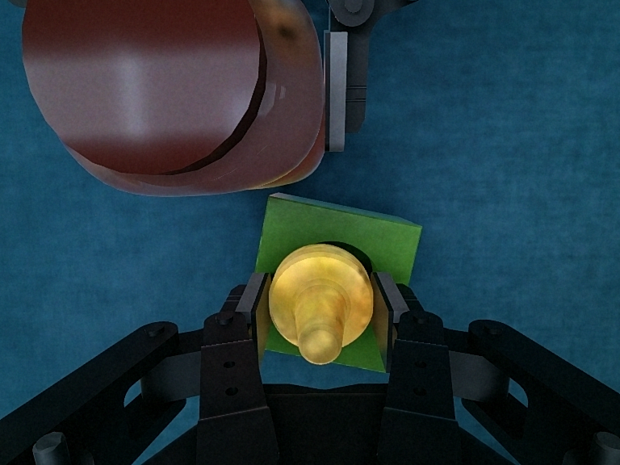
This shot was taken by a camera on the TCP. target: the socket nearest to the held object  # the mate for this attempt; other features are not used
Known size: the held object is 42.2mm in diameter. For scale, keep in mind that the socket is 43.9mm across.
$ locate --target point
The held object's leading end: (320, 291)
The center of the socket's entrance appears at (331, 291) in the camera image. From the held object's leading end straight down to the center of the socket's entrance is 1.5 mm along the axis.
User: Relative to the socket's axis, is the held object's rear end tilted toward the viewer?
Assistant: no
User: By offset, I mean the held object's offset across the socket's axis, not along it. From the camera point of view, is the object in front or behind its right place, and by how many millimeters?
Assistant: In front, 1.2 mm
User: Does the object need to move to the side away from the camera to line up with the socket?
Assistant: Yes
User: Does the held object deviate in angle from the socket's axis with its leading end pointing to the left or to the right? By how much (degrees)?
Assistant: 1° right
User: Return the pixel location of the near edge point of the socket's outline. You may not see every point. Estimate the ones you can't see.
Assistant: (325, 241)
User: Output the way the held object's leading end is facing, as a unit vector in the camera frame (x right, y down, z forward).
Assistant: [0.03, -0.19, 0.98]
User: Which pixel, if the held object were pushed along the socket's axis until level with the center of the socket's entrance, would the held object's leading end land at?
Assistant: (320, 290)
